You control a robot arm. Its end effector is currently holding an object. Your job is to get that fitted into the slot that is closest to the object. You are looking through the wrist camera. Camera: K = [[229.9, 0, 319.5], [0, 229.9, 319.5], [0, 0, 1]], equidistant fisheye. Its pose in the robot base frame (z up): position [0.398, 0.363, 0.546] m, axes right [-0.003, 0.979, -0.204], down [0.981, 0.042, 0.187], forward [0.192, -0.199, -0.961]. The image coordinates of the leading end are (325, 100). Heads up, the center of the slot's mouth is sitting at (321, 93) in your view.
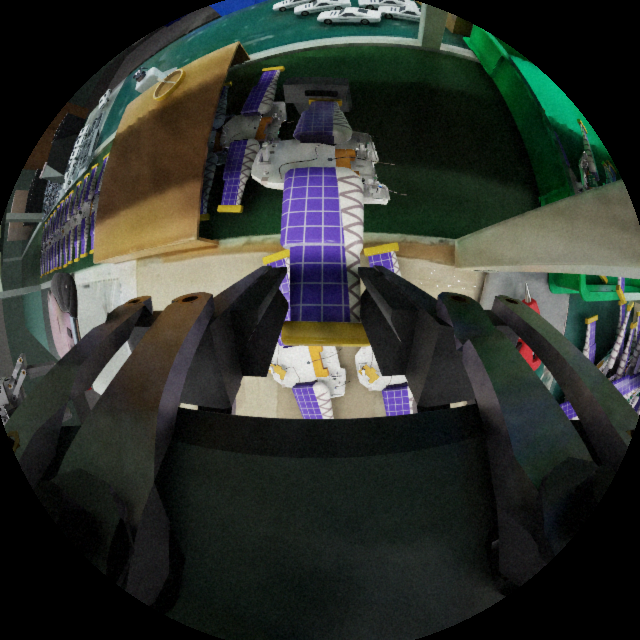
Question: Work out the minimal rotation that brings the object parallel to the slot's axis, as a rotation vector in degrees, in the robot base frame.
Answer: [2, 7, -5]
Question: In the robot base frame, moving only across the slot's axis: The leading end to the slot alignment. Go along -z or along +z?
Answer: +z
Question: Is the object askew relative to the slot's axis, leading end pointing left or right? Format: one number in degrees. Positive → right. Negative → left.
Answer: -3
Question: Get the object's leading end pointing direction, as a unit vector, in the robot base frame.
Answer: [-0.87, -0.09, -0.48]
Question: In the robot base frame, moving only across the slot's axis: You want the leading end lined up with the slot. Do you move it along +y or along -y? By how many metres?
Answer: 0.005 m -y
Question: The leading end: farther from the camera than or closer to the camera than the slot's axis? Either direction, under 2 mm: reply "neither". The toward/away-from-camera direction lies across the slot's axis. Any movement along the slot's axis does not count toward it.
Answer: Farther
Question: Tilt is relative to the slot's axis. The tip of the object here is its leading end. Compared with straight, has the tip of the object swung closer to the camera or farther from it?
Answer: farther
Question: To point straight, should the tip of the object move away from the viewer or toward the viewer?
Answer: toward
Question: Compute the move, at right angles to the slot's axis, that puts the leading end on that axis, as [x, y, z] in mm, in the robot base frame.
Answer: [-2.6, -4.7, 6.4]
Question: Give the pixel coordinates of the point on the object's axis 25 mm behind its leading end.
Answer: (325, 106)
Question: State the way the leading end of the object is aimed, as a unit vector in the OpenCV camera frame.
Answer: [0.01, -0.95, 0.31]
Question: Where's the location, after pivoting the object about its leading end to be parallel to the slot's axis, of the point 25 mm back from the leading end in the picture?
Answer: (323, 108)
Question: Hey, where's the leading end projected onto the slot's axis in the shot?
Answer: (320, 96)
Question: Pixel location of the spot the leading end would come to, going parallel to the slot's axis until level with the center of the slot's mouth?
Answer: (325, 97)
